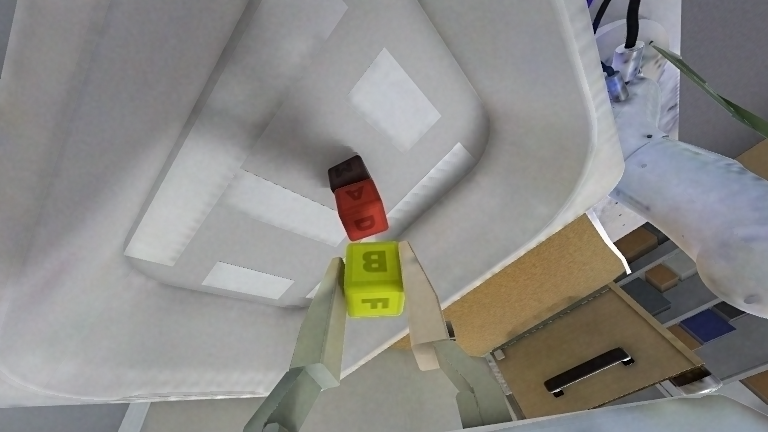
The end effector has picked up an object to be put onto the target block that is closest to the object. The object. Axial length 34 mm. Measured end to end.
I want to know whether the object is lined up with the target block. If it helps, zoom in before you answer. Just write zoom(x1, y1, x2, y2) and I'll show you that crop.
zoom(270, 160, 420, 310)
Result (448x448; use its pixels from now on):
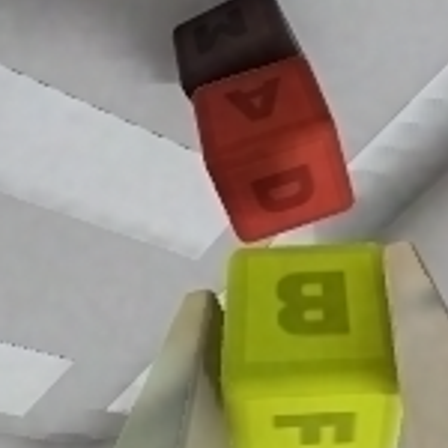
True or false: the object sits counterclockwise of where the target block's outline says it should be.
False.
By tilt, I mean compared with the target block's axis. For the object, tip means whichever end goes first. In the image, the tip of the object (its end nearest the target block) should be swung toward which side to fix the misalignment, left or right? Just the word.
left
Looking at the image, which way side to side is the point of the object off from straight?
Right
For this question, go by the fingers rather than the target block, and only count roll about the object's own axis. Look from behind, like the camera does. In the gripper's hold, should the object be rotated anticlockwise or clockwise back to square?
It should be rotated anticlockwise by 17 degrees.
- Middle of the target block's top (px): (286, 190)
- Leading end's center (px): (308, 289)
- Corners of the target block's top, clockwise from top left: (207, 166), (332, 124), (355, 211), (244, 249)
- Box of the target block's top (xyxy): [207, 124, 355, 249]
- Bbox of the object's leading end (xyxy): [230, 237, 386, 336]
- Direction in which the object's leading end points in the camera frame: [-0.07, -0.66, 0.75]
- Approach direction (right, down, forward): [-0.26, -0.64, 0.73]
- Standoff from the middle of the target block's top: 33 mm
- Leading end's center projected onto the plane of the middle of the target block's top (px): (279, 192)
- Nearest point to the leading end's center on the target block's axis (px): (316, 287)
